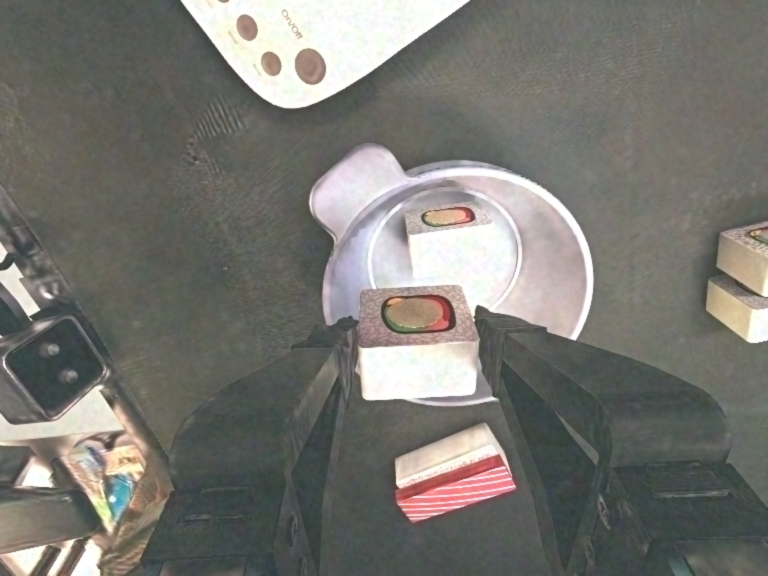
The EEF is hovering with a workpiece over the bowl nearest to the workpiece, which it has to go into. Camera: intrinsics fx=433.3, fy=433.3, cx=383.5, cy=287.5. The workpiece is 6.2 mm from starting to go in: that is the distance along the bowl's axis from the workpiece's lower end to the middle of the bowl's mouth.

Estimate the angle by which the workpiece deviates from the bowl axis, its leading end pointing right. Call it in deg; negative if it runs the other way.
-1.0
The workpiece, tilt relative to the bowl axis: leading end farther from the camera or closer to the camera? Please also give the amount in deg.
Closer, 1.2°
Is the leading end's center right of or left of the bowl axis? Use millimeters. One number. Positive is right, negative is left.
-22.6
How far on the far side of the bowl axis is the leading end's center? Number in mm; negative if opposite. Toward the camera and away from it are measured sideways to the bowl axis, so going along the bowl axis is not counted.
-7.5
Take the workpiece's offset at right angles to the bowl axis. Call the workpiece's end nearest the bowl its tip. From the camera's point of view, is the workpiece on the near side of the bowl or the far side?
The near side.
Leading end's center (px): [405, 308]
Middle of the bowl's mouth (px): [458, 304]
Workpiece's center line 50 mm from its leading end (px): [417, 388]
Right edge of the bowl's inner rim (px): [590, 276]
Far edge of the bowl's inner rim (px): [476, 400]
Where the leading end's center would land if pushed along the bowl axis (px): [404, 301]
